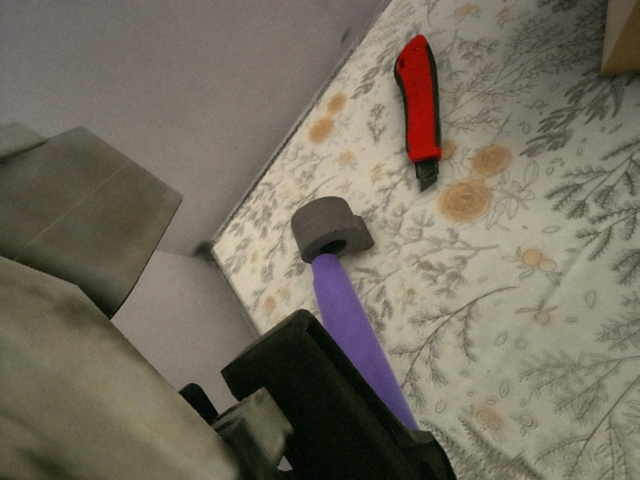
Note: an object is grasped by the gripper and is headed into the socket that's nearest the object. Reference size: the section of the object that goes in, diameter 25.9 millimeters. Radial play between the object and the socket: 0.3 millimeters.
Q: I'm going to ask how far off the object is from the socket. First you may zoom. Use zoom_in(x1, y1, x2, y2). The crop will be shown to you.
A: zoom_in(270, 220, 410, 360)
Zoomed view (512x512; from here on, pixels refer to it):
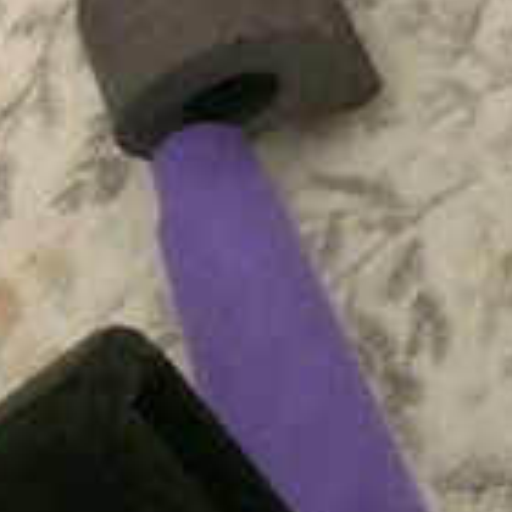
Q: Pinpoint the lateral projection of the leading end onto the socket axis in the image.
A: (244, 135)
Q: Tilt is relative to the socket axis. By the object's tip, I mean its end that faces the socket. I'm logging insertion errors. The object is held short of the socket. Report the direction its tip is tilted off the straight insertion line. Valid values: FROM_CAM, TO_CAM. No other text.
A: FROM_CAM
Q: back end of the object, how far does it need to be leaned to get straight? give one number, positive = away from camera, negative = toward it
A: +20°
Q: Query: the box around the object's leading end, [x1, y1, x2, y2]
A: [148, 120, 247, 194]
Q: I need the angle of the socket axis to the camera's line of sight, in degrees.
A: 65 deg
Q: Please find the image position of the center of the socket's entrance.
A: (230, 103)
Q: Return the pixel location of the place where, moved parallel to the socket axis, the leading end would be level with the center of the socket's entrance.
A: (186, 126)
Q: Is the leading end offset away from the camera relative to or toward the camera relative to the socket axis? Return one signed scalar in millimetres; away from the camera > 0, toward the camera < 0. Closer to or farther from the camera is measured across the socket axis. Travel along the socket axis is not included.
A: 3.1
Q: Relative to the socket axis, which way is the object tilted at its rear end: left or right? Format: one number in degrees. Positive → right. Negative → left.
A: 0
